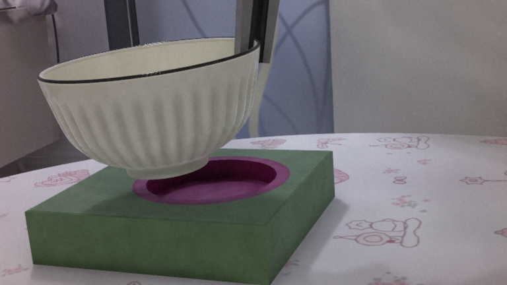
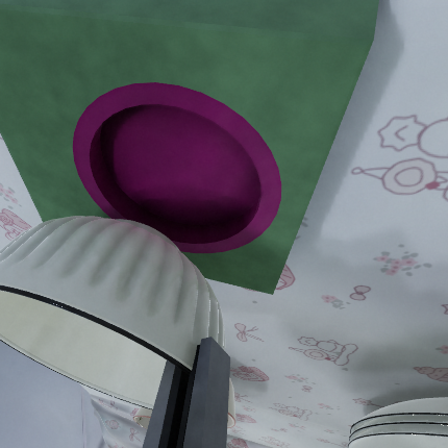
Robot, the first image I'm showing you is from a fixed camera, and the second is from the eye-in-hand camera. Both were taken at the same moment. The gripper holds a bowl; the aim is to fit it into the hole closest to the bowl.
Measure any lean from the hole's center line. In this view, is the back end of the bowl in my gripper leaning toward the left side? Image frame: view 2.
Yes
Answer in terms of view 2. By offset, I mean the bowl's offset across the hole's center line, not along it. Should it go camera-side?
Yes.
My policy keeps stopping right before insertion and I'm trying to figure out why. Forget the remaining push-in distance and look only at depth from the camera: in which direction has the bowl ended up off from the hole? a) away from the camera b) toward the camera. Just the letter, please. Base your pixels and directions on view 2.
a
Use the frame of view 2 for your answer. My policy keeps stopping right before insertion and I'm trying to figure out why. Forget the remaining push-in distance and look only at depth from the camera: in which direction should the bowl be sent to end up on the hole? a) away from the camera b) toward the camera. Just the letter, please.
b
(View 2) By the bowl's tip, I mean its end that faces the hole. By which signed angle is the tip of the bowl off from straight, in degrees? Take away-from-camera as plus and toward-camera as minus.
-3°
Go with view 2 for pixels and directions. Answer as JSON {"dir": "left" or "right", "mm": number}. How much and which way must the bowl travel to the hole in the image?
{"dir": "right", "mm": 1.4}
